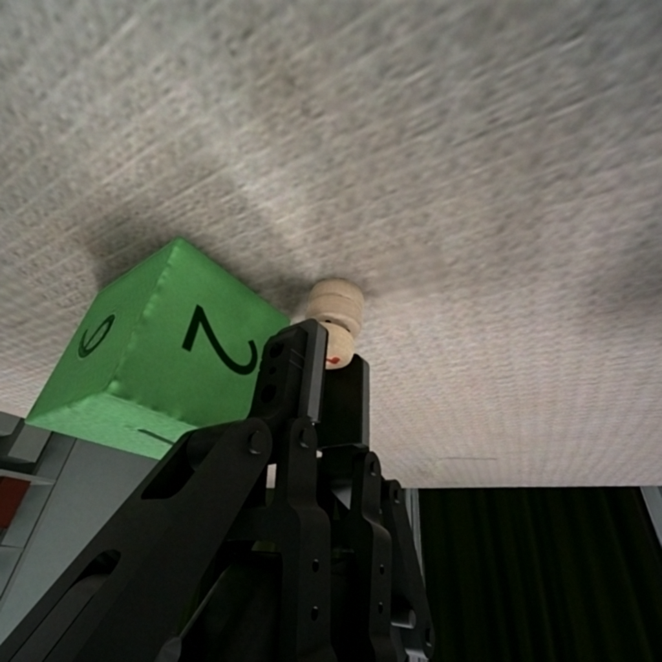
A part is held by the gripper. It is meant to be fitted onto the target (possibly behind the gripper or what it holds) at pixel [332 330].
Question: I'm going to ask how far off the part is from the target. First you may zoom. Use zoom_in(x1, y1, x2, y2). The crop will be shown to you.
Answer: zoom_in(260, 260, 380, 380)
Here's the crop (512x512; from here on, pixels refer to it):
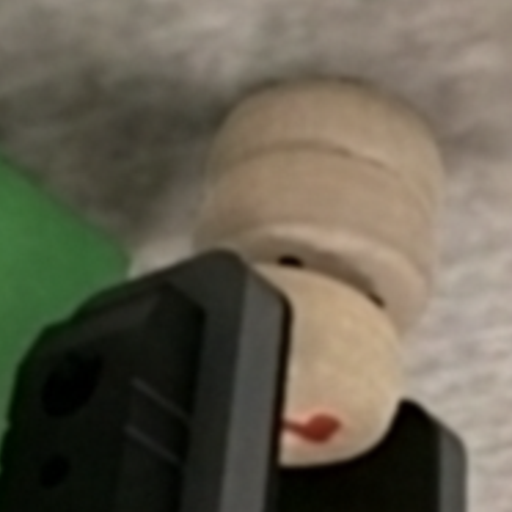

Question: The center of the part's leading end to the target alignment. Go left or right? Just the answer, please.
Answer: Right

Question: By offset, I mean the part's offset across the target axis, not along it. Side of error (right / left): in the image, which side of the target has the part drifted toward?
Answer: Left

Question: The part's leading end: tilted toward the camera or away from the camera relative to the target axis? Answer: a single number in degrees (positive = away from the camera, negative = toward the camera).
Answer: -3

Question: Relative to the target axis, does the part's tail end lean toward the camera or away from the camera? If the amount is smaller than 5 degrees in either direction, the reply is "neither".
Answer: neither

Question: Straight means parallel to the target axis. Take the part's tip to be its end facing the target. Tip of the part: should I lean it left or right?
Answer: Left.

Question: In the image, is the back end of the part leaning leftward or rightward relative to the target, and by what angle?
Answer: Leftward, 3°
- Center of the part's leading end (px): (279, 323)
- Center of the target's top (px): (310, 300)
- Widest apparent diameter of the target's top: 237 px
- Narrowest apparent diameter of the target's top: 128 px
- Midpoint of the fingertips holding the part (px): (266, 432)
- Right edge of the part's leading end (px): (399, 340)
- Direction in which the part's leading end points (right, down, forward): [0.13, -0.85, 0.50]
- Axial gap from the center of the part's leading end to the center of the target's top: 0.30 cm
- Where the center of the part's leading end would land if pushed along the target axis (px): (282, 297)
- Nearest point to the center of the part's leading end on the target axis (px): (307, 326)
